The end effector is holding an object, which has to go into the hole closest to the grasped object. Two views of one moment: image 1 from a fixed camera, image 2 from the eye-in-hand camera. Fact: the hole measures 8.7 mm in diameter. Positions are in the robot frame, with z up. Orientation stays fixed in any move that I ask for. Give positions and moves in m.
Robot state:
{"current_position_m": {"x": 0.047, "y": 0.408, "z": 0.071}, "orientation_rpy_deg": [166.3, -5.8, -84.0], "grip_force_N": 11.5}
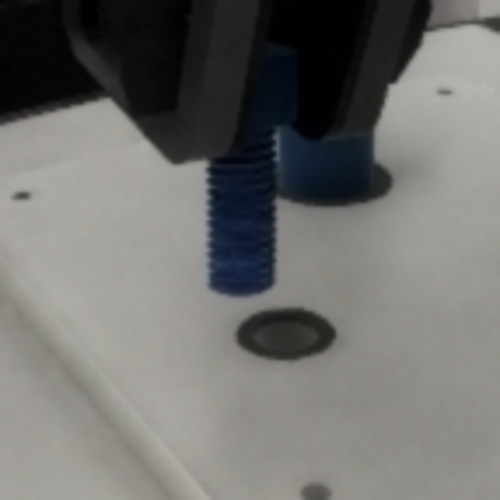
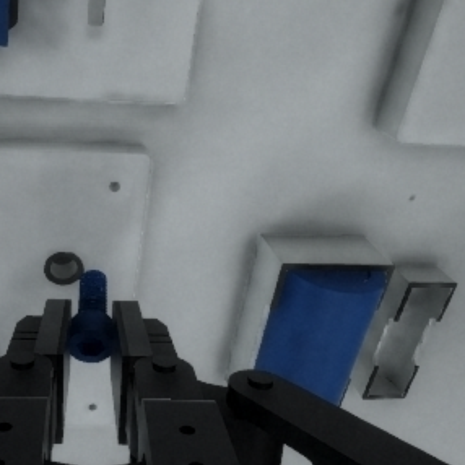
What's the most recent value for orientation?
[166.3, -5.8, -84.0]

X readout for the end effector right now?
0.047

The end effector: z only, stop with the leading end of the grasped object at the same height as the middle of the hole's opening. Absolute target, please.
{"x": 0.047, "y": 0.408, "z": 0.060}
